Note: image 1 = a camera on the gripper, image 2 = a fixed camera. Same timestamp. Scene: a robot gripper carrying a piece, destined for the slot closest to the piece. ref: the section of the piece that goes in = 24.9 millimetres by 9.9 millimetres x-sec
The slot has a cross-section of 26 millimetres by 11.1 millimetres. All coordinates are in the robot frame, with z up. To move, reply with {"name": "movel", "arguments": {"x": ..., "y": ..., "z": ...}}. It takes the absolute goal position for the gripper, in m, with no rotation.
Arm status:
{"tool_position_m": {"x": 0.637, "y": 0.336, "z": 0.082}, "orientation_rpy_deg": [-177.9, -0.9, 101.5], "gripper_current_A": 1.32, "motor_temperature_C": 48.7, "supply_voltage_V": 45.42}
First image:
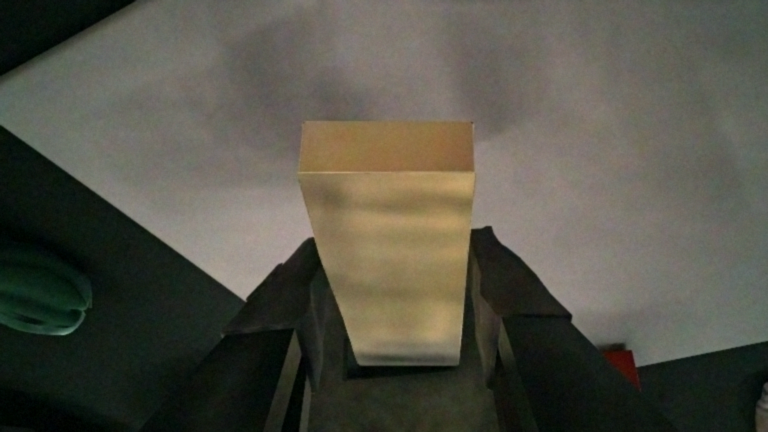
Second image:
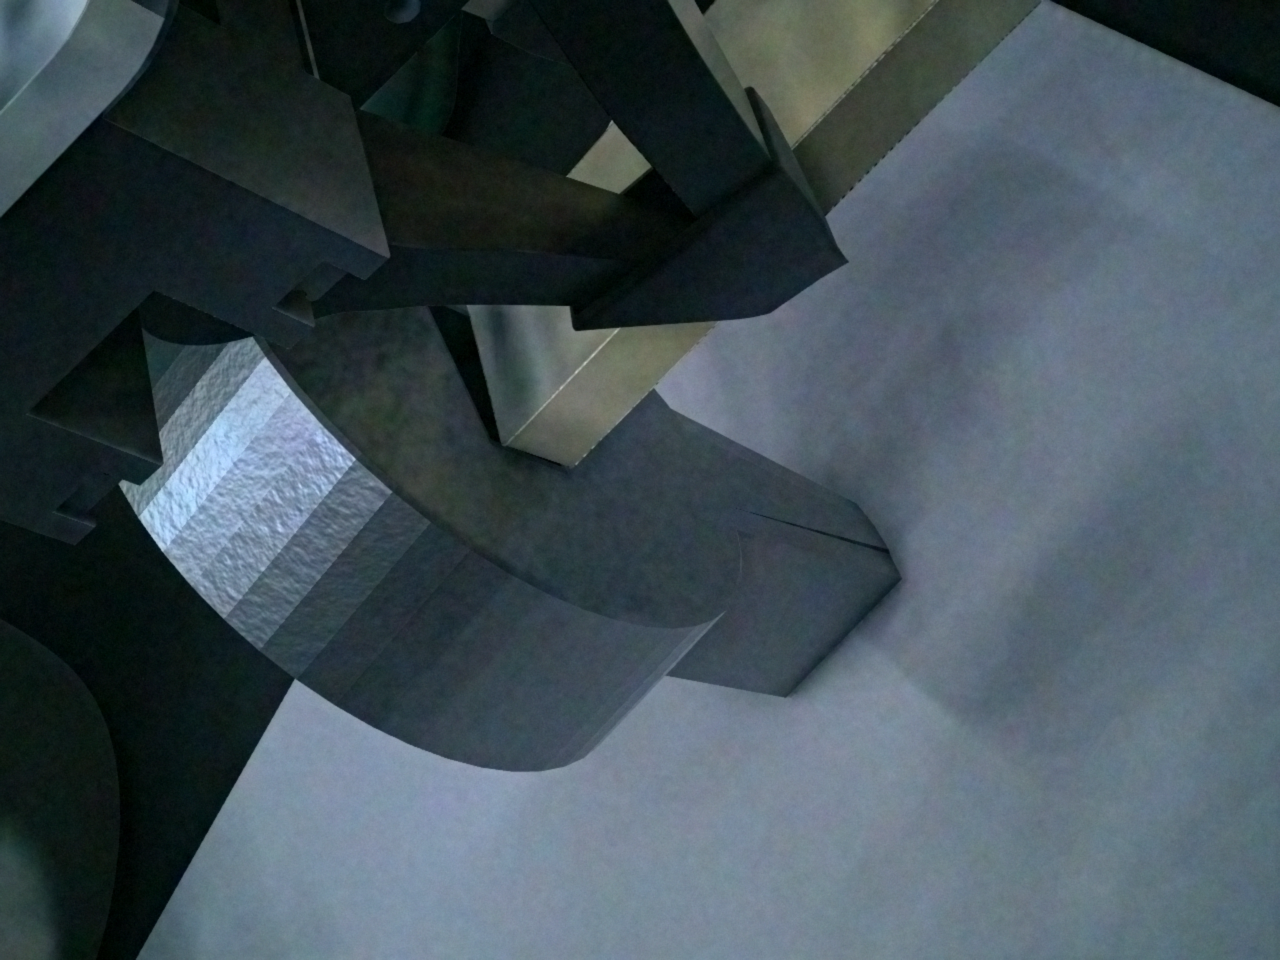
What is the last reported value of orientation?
[-177.9, -0.9, 101.5]
